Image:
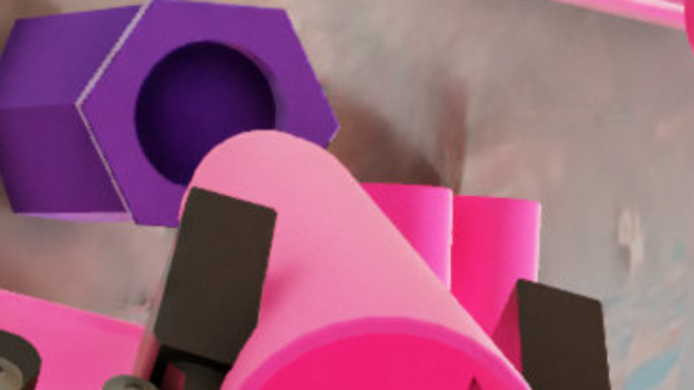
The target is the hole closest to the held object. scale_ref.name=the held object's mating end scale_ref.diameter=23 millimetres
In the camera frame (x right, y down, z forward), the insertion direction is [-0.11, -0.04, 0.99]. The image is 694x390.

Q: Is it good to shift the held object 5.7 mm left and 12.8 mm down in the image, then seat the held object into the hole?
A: Not yet. That move goes the wrong way. Swing the held object's tail end 4° right and 4° up in the image, pivoting on its leading end. Move the held object 5.7 mm left and 12.8 mm up in the image. Then push it straight in.

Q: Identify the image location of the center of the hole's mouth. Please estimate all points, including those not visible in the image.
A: (211, 116)

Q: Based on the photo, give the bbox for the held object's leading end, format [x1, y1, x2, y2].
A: [186, 129, 339, 282]

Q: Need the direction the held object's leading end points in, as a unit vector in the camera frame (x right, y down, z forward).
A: [-0.04, -0.11, 0.99]

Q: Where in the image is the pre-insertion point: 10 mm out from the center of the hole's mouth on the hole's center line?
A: (217, 118)

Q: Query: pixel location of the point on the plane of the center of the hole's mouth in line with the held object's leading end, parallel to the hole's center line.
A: (246, 197)

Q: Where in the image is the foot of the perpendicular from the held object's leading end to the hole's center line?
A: (225, 119)

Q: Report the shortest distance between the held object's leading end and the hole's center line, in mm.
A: 14.0 mm

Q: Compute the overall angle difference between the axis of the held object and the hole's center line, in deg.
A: 5°
